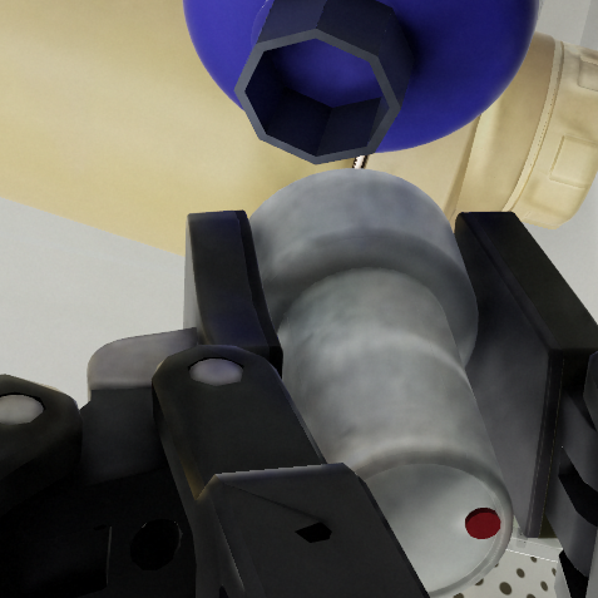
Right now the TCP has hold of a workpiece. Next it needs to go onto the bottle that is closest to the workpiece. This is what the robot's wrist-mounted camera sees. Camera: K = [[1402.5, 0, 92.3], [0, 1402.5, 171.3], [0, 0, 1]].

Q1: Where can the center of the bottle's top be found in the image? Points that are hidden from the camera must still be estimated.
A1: (316, 99)
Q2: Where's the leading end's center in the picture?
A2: (342, 268)
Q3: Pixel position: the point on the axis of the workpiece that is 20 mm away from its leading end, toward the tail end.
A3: (373, 361)
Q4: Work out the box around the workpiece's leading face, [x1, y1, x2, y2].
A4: [228, 167, 456, 362]
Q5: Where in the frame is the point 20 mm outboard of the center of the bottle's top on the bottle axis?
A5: (283, 192)
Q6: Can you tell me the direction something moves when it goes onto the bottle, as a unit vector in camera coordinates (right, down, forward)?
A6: [0.32, -0.62, 0.72]
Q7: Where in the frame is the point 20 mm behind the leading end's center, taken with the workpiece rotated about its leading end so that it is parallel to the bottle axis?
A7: (308, 387)
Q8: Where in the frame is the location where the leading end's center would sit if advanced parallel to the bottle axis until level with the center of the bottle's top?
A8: (379, 139)
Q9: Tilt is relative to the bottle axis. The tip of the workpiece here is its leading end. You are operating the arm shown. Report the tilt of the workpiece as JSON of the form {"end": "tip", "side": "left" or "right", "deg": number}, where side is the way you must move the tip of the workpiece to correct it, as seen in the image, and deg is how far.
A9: {"end": "tip", "side": "right", "deg": 17}
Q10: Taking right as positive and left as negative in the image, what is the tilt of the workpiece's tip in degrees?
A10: -17°
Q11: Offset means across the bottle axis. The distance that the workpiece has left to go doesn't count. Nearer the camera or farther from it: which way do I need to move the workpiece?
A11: Nearer the camera.
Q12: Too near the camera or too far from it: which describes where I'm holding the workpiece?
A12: Too far from it.
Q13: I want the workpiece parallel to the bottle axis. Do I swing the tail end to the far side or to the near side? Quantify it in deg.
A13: 17° to the far side
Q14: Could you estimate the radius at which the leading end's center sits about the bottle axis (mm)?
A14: 10
